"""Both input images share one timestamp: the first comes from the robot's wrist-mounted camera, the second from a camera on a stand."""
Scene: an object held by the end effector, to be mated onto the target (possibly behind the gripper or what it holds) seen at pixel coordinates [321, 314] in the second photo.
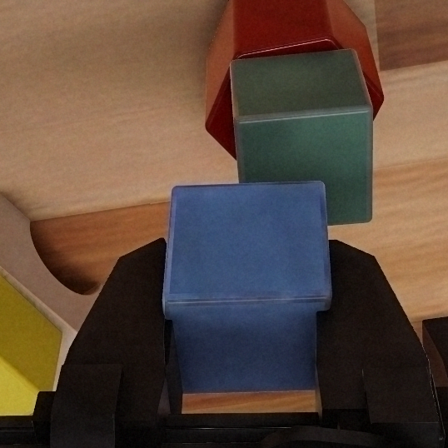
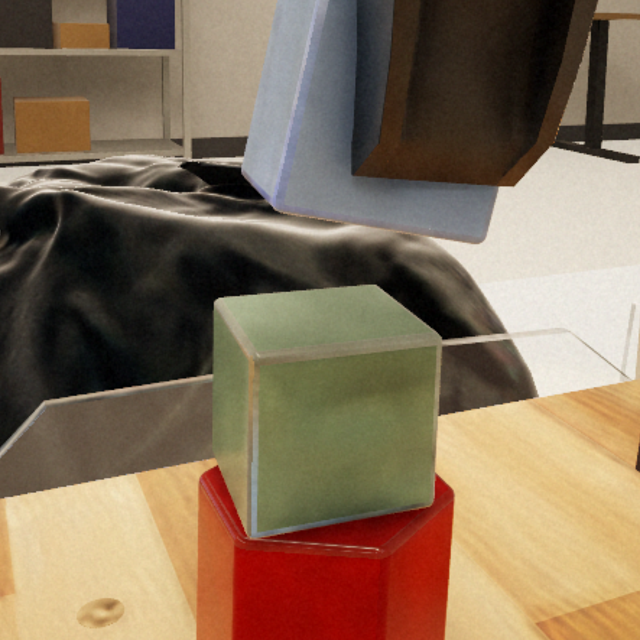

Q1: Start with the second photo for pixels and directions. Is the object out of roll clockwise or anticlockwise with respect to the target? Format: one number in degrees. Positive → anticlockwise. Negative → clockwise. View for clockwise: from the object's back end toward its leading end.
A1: -3
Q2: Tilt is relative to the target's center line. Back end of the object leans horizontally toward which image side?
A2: Right
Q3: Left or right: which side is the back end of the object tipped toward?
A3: Right
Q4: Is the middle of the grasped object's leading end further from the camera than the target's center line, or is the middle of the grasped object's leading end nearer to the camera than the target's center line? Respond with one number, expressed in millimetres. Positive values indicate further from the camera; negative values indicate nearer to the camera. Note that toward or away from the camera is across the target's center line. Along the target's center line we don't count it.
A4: -12.7
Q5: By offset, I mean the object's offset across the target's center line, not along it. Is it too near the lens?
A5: Yes
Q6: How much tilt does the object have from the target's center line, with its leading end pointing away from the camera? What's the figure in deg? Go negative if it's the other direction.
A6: -4
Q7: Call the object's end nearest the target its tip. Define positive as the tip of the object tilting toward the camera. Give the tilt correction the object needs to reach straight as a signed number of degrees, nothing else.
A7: -4
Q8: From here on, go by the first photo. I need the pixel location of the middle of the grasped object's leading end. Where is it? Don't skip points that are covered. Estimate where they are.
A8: (246, 232)
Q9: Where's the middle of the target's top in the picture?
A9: (305, 173)
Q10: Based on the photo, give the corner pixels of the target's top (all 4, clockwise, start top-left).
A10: (233, 117), (375, 107), (371, 225), (240, 234)
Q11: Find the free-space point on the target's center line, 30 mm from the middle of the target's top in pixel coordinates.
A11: (319, 256)
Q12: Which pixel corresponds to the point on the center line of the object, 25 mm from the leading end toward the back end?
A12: (254, 331)
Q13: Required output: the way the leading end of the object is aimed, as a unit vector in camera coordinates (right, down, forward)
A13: [0.00, -0.73, 0.68]
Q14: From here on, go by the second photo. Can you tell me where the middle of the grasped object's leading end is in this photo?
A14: (353, 209)
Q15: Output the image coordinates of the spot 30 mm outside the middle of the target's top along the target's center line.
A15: (324, 126)
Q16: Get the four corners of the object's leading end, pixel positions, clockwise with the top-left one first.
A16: (238, 176), (415, 207), (487, 248), (271, 212)
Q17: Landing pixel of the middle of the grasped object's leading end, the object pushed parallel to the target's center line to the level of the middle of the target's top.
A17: (351, 342)
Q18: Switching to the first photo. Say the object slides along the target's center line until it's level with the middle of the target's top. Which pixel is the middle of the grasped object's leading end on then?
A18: (242, 180)
